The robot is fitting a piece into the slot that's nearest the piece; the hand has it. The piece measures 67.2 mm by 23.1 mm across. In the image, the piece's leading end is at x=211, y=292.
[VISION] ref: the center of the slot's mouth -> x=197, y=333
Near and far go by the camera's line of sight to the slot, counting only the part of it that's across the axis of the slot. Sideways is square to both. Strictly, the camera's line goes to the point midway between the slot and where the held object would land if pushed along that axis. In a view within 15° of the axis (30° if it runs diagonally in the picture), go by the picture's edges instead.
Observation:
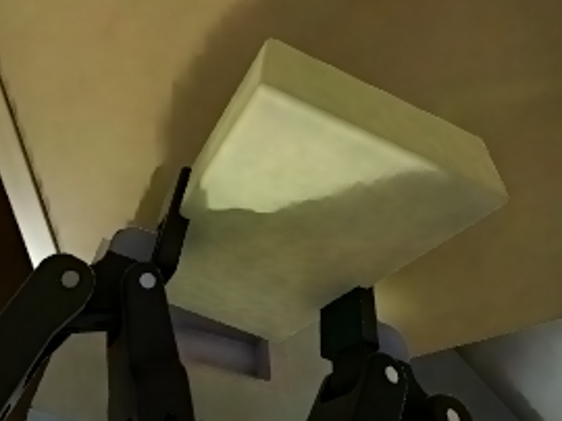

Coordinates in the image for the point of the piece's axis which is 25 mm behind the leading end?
x=235, y=267
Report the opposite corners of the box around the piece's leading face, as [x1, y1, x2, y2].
[130, 241, 281, 345]
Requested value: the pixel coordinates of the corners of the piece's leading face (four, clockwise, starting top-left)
x=147, y=241, x=281, y=293, x=278, y=345, x=130, y=290
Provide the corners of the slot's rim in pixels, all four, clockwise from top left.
x=130, y=289, x=267, y=326, x=271, y=382, x=115, y=341
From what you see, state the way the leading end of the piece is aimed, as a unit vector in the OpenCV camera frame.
[-0.38, 0.65, 0.66]
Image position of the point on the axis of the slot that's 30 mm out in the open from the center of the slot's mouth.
x=217, y=290
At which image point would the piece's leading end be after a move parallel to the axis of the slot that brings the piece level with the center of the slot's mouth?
x=190, y=336
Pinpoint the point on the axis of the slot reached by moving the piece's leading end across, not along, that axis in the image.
x=218, y=289
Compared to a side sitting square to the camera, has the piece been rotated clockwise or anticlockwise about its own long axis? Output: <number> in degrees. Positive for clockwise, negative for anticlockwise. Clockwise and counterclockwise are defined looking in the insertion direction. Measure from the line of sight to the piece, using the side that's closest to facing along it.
-31.2
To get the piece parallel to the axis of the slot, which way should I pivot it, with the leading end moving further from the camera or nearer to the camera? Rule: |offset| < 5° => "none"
Nearer
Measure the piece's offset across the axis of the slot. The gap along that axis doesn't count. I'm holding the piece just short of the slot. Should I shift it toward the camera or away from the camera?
I should shift it away from the camera.
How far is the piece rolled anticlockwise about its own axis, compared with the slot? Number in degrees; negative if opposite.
-1.8
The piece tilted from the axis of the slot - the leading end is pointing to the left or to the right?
Left
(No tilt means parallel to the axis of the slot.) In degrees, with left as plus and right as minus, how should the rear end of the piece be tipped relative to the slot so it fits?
+10.3°
